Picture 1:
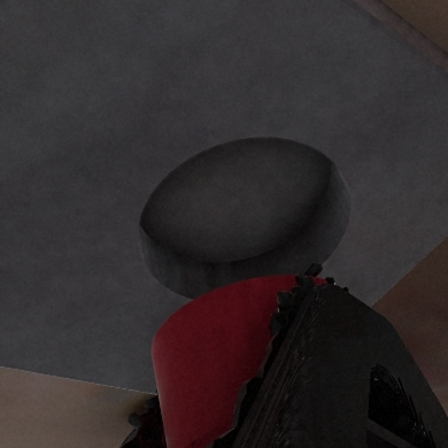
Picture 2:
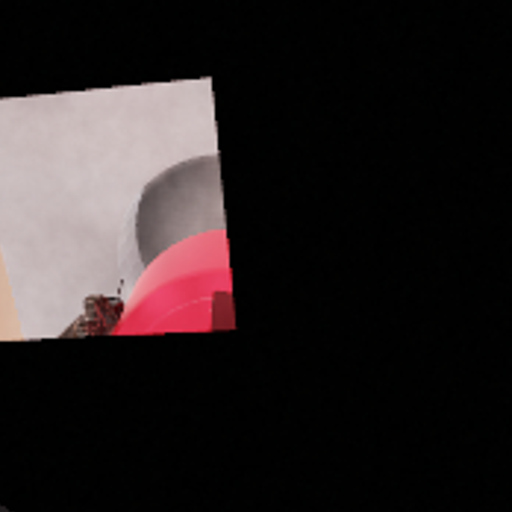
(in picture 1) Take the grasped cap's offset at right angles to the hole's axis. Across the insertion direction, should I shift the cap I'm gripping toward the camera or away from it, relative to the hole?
I should shift it toward the camera.
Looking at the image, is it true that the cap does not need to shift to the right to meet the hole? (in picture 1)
No
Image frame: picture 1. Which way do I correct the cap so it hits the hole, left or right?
right
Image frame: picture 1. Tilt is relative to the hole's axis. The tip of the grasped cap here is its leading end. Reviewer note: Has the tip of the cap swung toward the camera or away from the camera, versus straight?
The tip has swung 10° toward the camera.
